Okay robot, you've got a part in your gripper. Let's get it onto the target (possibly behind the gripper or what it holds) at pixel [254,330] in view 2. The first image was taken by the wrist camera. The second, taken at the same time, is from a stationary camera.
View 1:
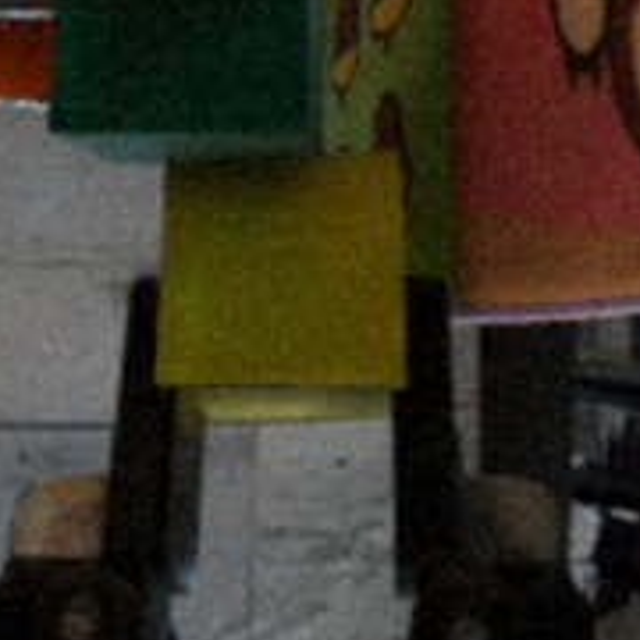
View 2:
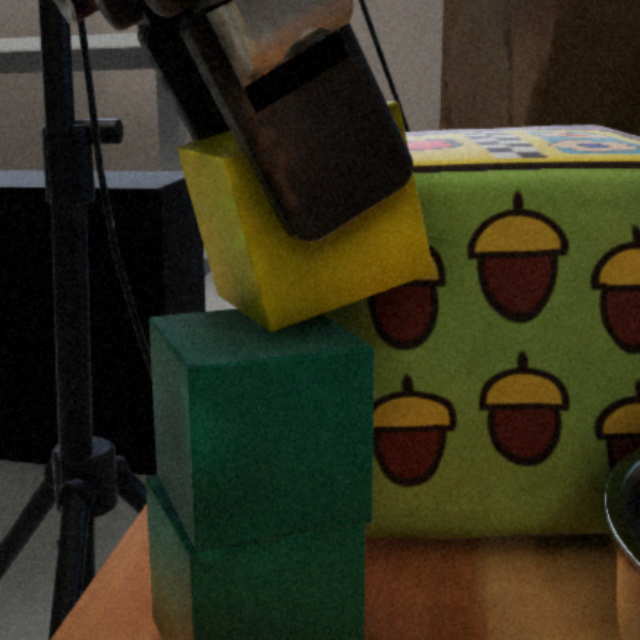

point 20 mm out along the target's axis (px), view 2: [251, 207]
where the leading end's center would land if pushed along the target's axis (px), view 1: [293, 166]

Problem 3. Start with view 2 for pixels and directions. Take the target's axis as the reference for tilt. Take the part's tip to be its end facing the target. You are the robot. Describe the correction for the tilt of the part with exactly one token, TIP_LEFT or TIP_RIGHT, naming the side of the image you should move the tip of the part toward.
TIP_LEFT

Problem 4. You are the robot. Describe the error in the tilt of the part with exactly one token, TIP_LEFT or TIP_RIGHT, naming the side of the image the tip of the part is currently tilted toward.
TIP_RIGHT
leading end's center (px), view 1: [293, 194]

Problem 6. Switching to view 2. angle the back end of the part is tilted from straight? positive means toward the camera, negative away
+4°

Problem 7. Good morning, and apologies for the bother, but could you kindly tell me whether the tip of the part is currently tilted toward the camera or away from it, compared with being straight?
Away
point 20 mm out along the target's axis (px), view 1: [195, 315]
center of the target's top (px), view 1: [197, 151]
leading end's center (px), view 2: [319, 284]

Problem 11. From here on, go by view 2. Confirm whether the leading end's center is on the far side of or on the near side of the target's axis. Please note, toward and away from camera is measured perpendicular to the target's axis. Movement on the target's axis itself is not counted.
far side

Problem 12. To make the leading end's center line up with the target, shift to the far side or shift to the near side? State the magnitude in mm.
14.9 mm to the near side

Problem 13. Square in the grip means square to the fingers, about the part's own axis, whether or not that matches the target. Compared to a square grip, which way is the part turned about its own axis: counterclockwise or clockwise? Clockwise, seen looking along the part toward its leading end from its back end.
counterclockwise
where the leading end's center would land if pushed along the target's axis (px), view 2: [319, 305]
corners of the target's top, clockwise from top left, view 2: [147, 316], [306, 300], [376, 346], [187, 368]
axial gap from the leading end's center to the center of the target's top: 3.8 mm
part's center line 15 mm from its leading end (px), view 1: [292, 302]

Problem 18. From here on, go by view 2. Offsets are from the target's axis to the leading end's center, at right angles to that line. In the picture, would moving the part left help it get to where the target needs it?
Yes

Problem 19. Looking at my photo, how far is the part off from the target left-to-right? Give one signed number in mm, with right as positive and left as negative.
+11.0 mm
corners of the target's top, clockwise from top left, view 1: [45, 133], [310, 132], [324, 165], [110, 165]

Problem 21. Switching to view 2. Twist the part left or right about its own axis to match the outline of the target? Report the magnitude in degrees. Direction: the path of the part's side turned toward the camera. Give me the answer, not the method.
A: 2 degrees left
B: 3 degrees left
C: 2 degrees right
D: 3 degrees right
A
